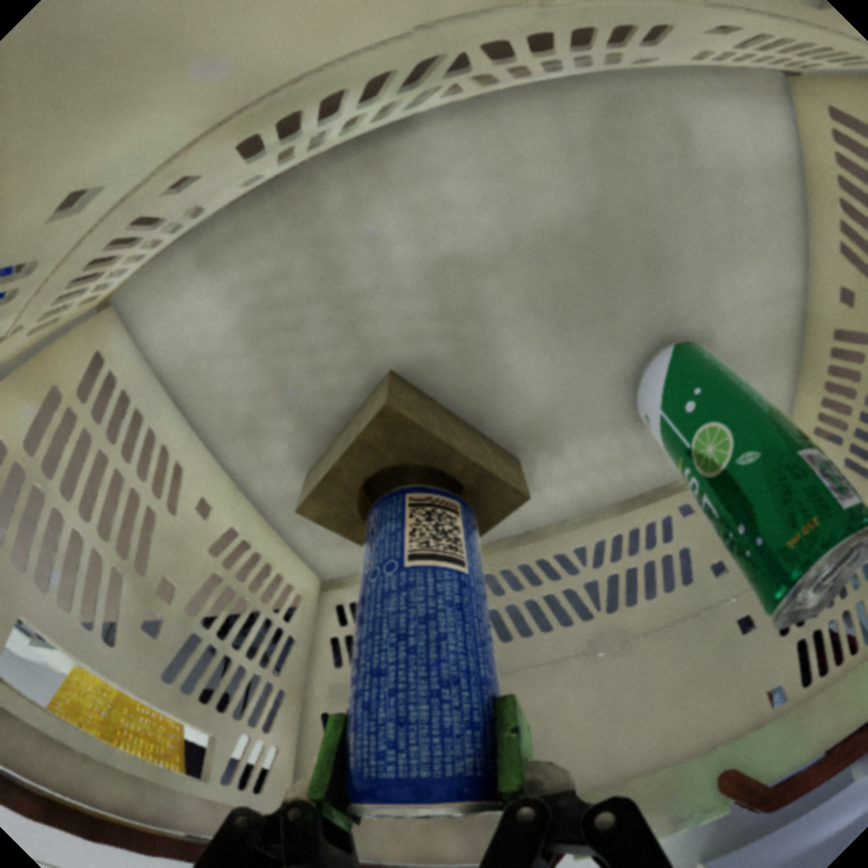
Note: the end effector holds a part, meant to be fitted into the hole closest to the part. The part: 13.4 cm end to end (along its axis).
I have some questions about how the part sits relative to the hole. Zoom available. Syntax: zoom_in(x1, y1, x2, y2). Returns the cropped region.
zoom_in(140, 340, 660, 860)
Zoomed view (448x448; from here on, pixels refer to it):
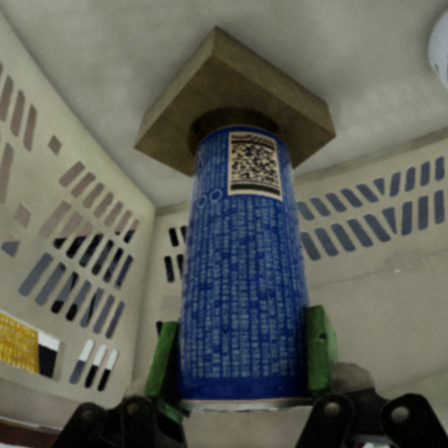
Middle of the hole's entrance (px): (235, 143)
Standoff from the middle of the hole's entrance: 0.6 mm
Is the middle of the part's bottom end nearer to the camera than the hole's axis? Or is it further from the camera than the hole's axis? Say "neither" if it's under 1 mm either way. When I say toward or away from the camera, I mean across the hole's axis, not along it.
Further
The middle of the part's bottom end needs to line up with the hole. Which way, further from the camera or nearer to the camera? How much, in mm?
Nearer, 8.2 mm
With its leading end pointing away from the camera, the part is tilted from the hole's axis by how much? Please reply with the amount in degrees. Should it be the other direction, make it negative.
1
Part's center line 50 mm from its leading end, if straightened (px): (243, 231)
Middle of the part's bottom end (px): (242, 154)
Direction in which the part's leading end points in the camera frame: [-0.03, -0.57, 0.82]
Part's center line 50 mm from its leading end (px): (243, 230)
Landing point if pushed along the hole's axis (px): (242, 153)
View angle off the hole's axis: 46°
